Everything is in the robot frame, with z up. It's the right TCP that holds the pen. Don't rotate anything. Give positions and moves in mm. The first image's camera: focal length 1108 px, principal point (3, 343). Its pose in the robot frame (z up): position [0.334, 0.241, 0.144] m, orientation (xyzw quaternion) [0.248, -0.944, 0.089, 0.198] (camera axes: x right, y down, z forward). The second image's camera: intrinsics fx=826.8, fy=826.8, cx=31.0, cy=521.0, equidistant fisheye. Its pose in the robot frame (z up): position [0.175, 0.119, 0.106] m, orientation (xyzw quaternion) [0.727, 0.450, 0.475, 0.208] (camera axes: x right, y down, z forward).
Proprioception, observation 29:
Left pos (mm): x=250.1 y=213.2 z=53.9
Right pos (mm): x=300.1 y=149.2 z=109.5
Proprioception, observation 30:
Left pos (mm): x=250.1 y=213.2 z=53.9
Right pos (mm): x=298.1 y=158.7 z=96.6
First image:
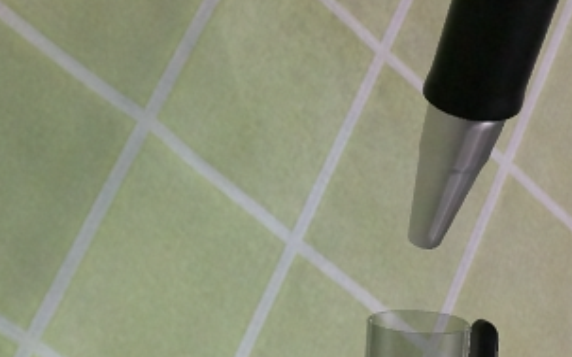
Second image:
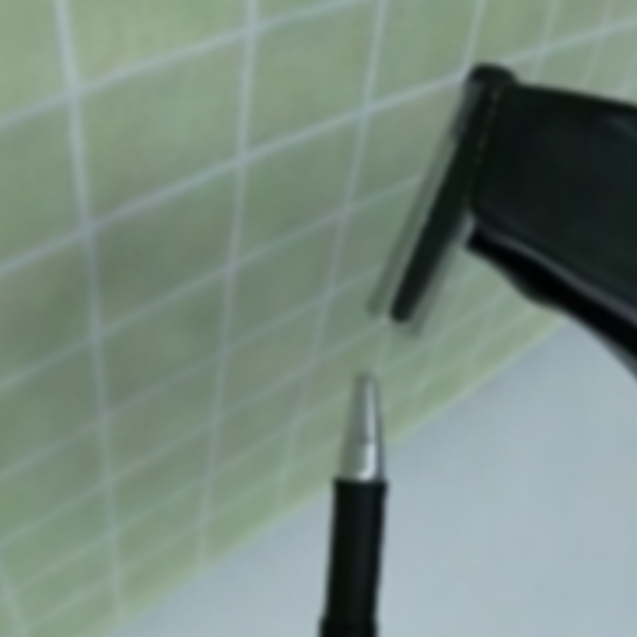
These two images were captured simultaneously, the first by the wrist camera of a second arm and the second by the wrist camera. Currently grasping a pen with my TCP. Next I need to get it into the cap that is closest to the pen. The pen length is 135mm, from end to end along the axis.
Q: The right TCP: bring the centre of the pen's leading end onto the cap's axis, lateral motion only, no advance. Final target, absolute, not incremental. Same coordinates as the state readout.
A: x=298.2 y=158.9 z=97.0
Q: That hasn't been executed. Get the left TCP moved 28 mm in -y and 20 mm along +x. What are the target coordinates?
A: x=270.1 y=185.2 z=53.9
